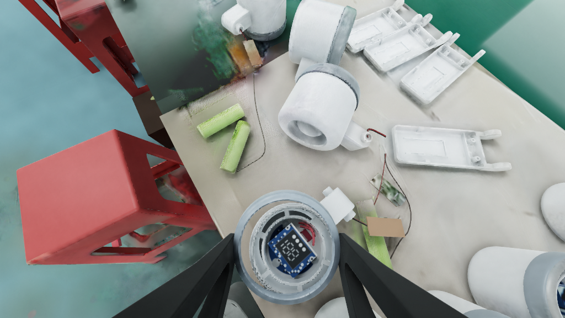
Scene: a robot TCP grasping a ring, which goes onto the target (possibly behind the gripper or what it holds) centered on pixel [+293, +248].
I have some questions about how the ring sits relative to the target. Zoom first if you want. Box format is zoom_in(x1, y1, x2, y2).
zoom_in(200, 110, 390, 300)
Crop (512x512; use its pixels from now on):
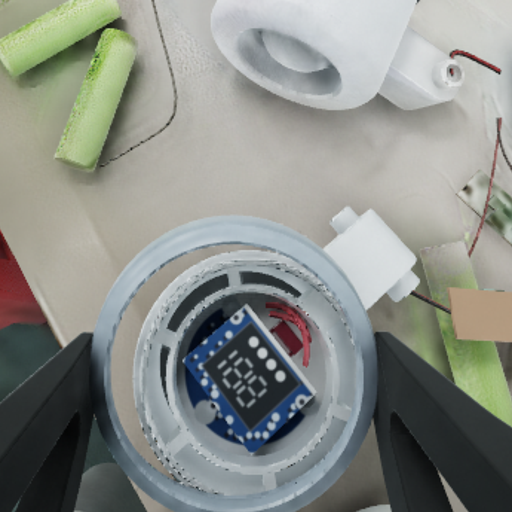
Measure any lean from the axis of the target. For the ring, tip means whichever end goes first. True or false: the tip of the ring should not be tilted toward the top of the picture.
True
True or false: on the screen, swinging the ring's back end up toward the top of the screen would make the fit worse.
False
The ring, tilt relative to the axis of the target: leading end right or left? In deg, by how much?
right, 1°
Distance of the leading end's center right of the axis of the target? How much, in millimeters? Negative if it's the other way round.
-4.8
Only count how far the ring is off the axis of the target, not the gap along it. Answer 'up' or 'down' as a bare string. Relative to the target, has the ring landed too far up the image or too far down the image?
up
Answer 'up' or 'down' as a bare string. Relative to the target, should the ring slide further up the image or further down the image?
down
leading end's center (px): (232, 354)
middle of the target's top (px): (252, 375)
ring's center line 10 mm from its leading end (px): (233, 370)
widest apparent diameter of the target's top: 247 px
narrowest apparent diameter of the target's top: 223 px
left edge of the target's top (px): (139, 375)
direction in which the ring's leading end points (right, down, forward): [0.01, 0.11, 0.99]
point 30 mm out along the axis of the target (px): (262, 394)
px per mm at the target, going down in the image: 4.8
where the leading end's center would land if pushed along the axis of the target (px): (232, 352)
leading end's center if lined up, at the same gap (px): (255, 379)
